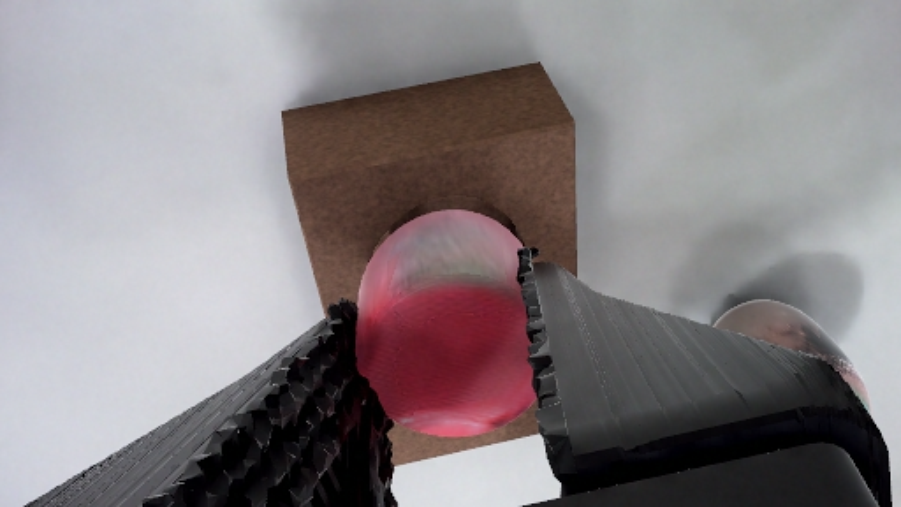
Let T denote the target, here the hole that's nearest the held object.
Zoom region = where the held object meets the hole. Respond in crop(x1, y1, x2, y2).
crop(220, 37, 690, 507)
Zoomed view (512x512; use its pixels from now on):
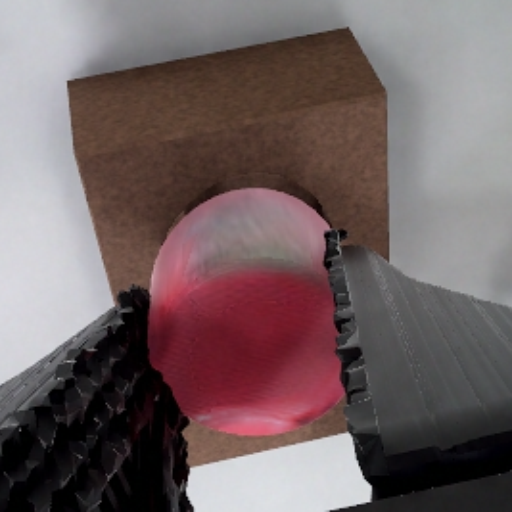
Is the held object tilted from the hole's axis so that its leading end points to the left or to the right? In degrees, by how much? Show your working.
Leading end at (248, 284)
10 mm back along its center line: (254, 336)
If it were straight, that would be at (263, 333)
The difference has a component of 9.3 px to the left
At about 7.41 px/mm, that's 9.3 / 7.41 = 1.3 mm
Its back end leans asin(1.3 / 10) = 7° that way, so its leading end points to the right
Answer: right, 7°
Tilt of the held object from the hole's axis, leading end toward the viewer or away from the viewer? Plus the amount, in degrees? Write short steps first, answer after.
If it were straight, the held object would be seen about 43° from end-on
It's seen about 44° from end-on
Its back end leans 44 - 43 = 1° away from the viewer, so its leading end points toward the viewer
Answer: toward, 1°
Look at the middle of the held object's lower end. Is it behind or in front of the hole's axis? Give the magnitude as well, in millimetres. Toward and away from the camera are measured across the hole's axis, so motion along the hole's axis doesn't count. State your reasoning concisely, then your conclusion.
Leading end at (248, 284), hole at (247, 266)
Gap along the axis ≈ 14.3 mm
Pushed straight in, it lands at (231, 223)
Its miss has a component of 45.3 px toward the viewer
Scale that way ≈ 4.83 px/mm
Offset = 45.3 / 4.83 = 9.4 mm
Answer: in front, 9.4 mm
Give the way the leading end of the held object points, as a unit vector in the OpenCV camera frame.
[-0.07, -0.65, 0.75]
